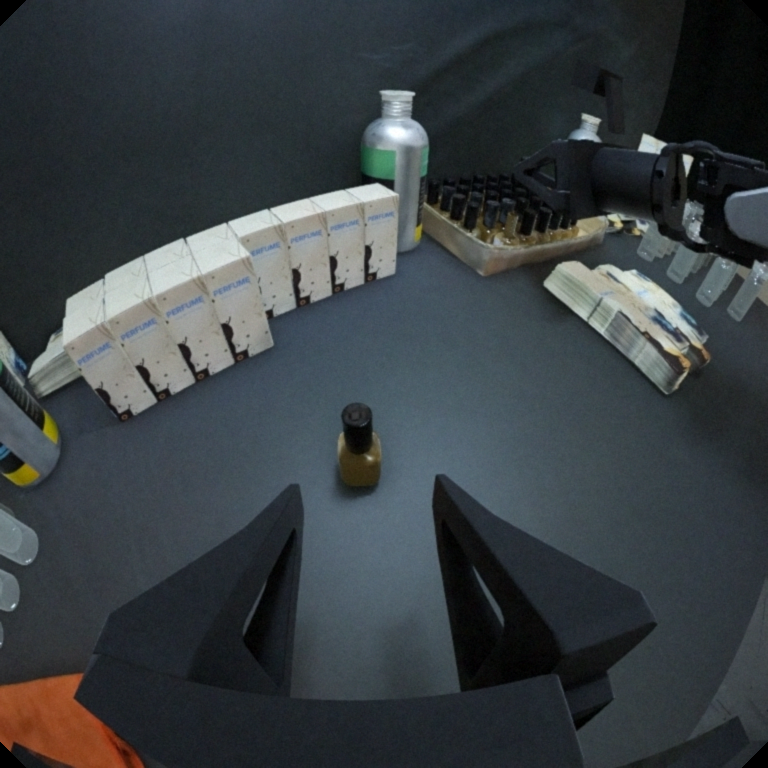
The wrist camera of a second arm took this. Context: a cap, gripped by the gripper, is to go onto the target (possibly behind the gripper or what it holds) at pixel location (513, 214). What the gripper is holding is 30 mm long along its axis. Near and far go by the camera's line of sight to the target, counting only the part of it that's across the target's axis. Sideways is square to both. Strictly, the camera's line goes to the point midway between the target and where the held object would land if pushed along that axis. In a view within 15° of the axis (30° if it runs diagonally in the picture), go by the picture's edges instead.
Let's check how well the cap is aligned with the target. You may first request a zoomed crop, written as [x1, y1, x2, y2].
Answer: [470, 170, 570, 270]
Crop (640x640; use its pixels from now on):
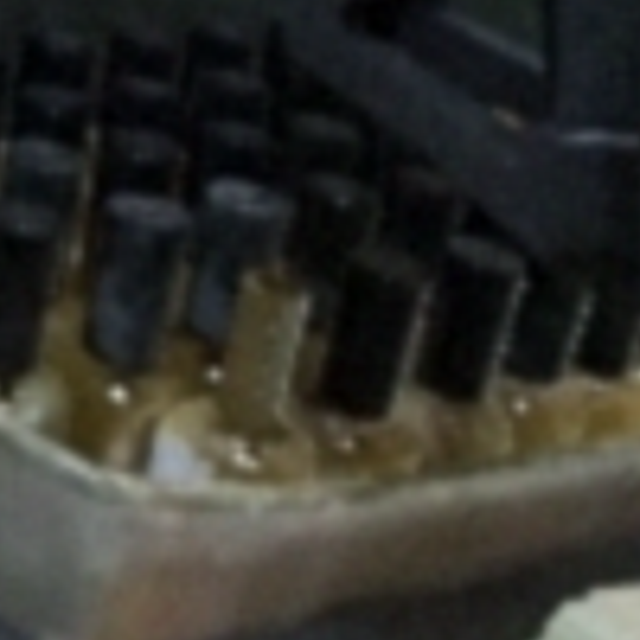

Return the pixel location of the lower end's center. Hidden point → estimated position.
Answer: (340, 89)

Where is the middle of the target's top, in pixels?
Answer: (276, 285)

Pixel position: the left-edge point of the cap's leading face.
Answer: (293, 76)

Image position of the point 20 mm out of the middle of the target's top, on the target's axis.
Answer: (300, 182)

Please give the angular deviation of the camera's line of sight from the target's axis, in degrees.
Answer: 69 degrees

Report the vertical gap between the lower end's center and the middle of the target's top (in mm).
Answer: 39 mm

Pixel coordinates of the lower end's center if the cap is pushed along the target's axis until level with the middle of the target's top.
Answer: (291, 297)

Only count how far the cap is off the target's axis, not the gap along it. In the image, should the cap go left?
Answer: Yes

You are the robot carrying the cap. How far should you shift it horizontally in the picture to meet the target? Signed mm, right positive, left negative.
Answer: -3 mm

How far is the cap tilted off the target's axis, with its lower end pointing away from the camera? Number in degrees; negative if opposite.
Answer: 2

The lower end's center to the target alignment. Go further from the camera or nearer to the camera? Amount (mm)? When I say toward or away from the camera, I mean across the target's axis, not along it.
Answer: Unclear from this view: somewhere between 8 mm nearer and 6 mm further. A closer look or another angle would help.
